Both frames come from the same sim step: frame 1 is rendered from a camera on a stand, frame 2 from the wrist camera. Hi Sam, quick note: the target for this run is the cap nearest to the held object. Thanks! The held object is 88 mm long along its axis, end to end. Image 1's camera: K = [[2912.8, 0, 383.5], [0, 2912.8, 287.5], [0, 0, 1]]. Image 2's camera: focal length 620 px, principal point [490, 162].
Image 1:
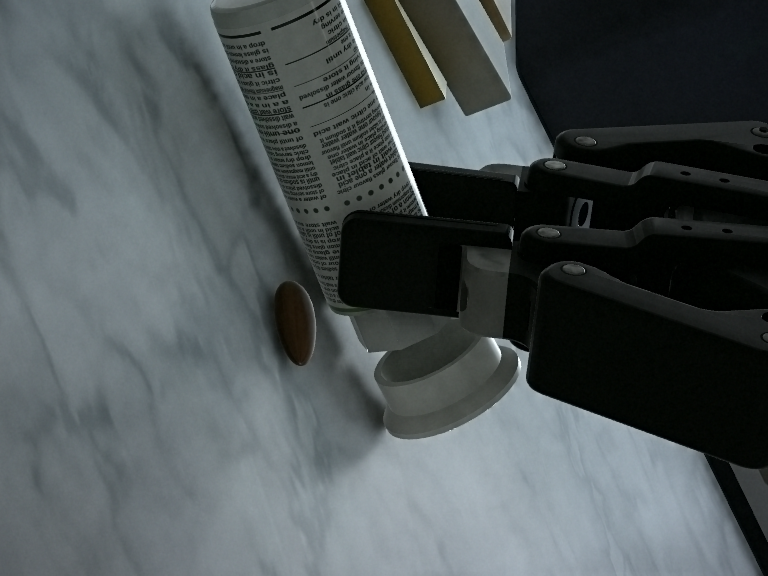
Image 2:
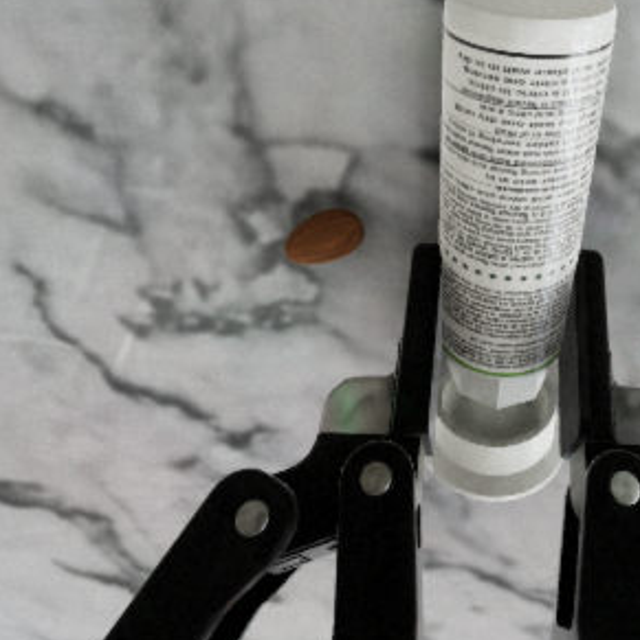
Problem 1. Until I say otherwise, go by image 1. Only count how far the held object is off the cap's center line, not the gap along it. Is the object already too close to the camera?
No

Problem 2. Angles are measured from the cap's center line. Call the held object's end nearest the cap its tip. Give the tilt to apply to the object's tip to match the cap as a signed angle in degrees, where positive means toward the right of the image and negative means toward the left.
+6°

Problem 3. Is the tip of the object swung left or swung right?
It's swung left.

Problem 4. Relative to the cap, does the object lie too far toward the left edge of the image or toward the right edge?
It lies too far toward the left edge.

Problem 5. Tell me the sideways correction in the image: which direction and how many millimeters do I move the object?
Right, 2.0 mm

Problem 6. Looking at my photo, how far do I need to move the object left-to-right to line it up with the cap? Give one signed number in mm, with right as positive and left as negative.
+2.0 mm
